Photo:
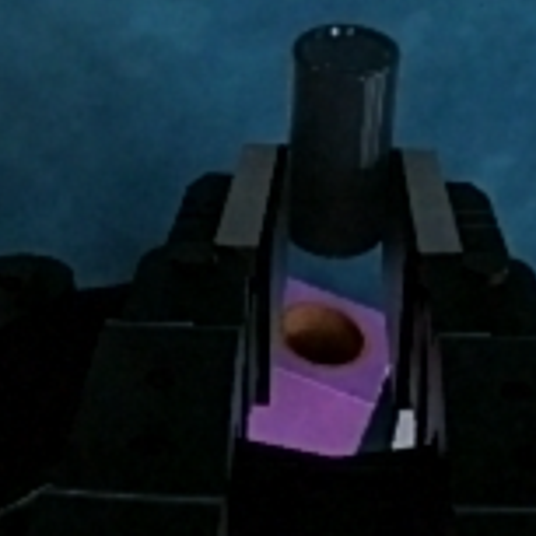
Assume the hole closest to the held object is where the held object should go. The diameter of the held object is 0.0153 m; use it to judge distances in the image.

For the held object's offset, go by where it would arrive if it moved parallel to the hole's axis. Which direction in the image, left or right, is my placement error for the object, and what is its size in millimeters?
Left, 4 mm

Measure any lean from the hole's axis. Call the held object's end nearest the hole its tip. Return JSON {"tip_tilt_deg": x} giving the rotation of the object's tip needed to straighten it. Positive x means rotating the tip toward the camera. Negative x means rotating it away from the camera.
{"tip_tilt_deg": 3}

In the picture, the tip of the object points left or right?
right

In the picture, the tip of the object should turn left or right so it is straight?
left

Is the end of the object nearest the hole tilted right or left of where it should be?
right

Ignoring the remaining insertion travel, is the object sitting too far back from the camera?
No.

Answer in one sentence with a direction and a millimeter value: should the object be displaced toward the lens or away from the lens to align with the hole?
It should be displaced 16 mm away from the lens.
